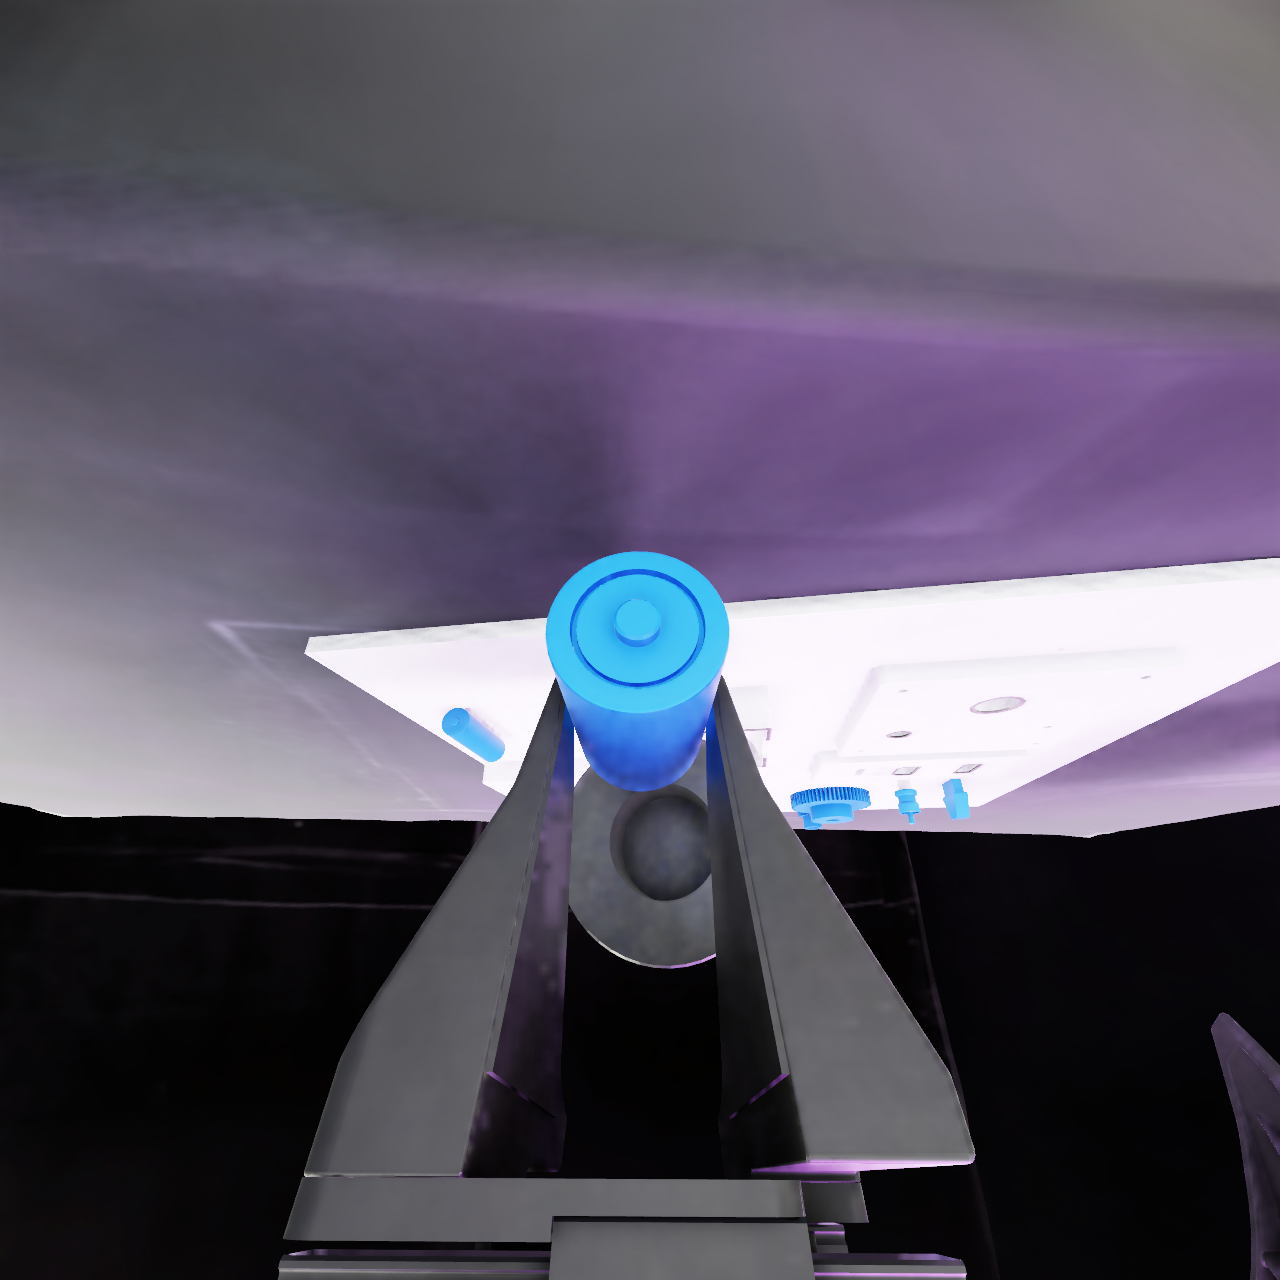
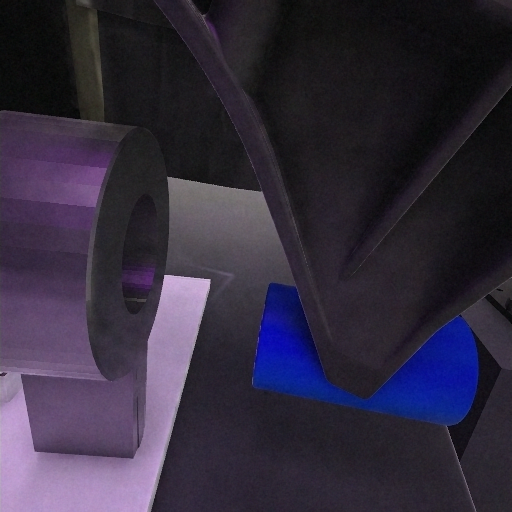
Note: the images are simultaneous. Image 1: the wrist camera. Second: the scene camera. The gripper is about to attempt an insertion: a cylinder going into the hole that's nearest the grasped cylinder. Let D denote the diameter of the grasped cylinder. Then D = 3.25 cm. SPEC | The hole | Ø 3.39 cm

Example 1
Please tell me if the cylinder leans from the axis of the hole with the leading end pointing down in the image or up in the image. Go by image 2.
up
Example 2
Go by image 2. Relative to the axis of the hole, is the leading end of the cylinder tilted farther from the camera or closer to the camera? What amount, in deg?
farther, 7.5 degrees
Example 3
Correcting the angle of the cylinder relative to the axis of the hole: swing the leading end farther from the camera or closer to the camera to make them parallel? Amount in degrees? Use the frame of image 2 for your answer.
closer, 7.5 degrees
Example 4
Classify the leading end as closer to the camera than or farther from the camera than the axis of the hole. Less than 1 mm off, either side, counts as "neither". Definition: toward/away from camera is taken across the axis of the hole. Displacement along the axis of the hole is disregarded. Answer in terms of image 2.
farther
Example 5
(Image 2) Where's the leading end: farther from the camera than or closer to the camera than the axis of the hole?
farther
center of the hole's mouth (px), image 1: (663, 839)
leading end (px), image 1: (640, 730)
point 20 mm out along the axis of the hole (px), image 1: (654, 829)
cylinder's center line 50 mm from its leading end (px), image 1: (638, 645)
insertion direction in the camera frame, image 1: [0.16, 0.46, 0.88]
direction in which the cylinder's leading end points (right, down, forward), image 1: [0.01, 0.47, 0.88]
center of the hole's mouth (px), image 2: (142, 254)
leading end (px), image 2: (259, 332)
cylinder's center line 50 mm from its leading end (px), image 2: (421, 362)
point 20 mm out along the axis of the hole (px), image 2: (212, 261)
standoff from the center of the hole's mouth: 0.037 m
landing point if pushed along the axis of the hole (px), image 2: (143, 322)
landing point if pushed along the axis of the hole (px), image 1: (658, 765)
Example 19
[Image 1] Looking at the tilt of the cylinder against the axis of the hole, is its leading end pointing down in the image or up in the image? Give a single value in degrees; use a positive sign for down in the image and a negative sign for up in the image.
0.4
